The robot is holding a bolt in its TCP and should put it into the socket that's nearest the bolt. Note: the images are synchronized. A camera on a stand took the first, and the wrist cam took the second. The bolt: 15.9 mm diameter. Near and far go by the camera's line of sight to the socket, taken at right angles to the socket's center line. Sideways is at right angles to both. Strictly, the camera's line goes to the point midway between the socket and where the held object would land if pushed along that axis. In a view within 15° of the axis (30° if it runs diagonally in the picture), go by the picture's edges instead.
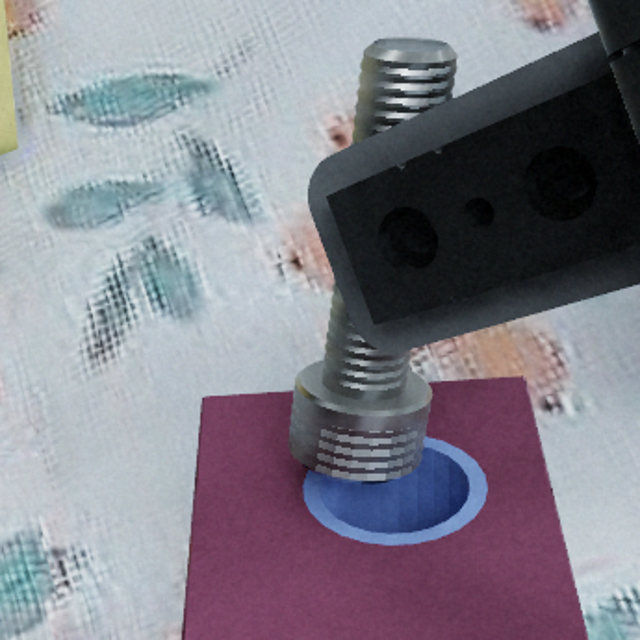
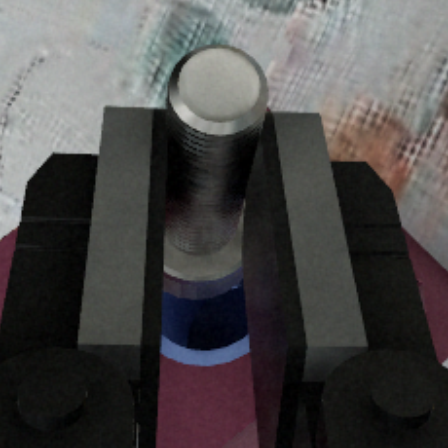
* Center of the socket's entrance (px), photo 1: (393, 486)
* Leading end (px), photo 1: (353, 455)
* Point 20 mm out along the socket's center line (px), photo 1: (389, 351)
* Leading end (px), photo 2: (195, 242)
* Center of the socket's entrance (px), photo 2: (207, 285)
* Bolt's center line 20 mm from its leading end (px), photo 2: (203, 191)
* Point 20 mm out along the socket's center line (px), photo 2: (177, 235)
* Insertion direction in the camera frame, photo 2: [0.12, 0.42, 0.90]
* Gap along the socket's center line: 3 mm
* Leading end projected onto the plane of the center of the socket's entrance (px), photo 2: (200, 251)
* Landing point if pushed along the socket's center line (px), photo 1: (354, 477)

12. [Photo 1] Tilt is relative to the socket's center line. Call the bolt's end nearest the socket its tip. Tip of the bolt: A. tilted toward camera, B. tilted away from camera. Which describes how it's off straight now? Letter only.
A

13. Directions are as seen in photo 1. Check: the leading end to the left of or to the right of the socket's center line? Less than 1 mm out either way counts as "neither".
Left

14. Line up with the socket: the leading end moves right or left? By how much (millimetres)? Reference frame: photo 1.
Right, 5 mm

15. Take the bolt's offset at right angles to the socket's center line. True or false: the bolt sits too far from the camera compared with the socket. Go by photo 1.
True

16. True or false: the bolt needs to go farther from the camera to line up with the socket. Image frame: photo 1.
False

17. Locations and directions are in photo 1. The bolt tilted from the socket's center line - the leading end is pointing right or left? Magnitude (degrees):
Left, 9°

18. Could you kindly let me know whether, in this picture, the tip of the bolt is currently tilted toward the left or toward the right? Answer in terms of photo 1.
The tip is tilted toward the left.
